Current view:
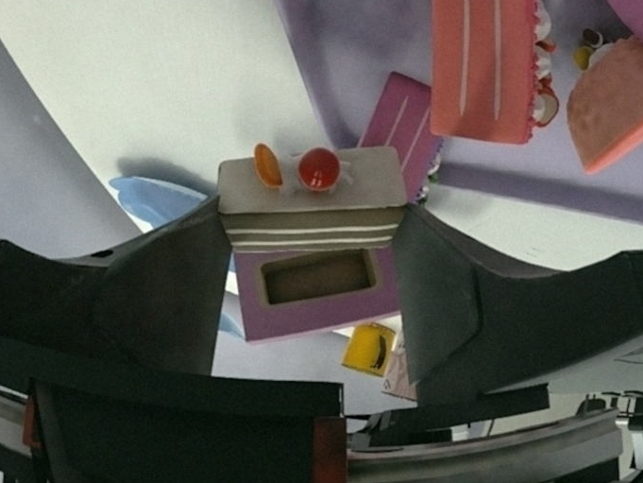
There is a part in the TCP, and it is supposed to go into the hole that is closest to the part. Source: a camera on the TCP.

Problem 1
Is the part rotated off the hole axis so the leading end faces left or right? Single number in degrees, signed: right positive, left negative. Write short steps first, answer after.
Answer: Leading end at (309, 223)
50 mm back along its center line: (311, 152)
If it were straight, that would be at (307, 159)
The difference has a component of 4.1 px right
At about 3.28 px/mm, that's 4.1 / 3.28 = 1.2 mm
Its tail end leans asin(1.2 / 50) = 1° that way, so its leading end points left
So: -1
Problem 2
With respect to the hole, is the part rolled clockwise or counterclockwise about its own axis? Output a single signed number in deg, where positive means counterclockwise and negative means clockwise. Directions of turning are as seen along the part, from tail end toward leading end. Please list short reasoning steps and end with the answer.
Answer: Across its leading end, its midline runs from (232, 227) to (384, 219)
Matched to the hole, that would run from (233, 236) to (381, 210)
So it's rolled about 8° clockwise
So: -8
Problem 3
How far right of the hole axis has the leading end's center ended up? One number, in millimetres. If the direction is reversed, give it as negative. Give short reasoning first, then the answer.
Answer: Leading end at (309, 223), hole at (318, 275)
Gap along the axis ≈ 75.4 mm
Pushed straight in, it lands at (310, 272)
Its miss has a component of 8.1 px left
Scale that way ≈ 1.66 px/mm
Offset = 8.1 / 1.66 = 4.9 mm
So: -4.9
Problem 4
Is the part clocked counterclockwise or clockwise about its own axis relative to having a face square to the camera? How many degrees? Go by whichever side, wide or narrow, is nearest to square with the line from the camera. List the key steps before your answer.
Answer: Across its leading end, its midline runs from (232, 227) to (384, 219)
Square to the camera, that would run from (233, 220) to (384, 226)
So it's rolled about 6° counterclockwise
So: Counterclockwise, 6°
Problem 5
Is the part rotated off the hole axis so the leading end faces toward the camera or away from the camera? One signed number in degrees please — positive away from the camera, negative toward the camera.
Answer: -3
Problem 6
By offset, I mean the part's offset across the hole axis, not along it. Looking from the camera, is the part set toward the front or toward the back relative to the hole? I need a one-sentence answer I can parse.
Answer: It is set toward the back.
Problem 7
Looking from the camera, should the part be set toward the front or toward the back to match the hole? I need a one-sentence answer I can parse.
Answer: It should be set toward the front.
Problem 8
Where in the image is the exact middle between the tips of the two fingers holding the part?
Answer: (313, 190)
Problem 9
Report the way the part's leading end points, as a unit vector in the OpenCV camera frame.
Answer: [-0.01, 0.51, 0.86]
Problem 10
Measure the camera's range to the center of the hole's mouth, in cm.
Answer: 23.1 cm
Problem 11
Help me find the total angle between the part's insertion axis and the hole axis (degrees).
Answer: 3°
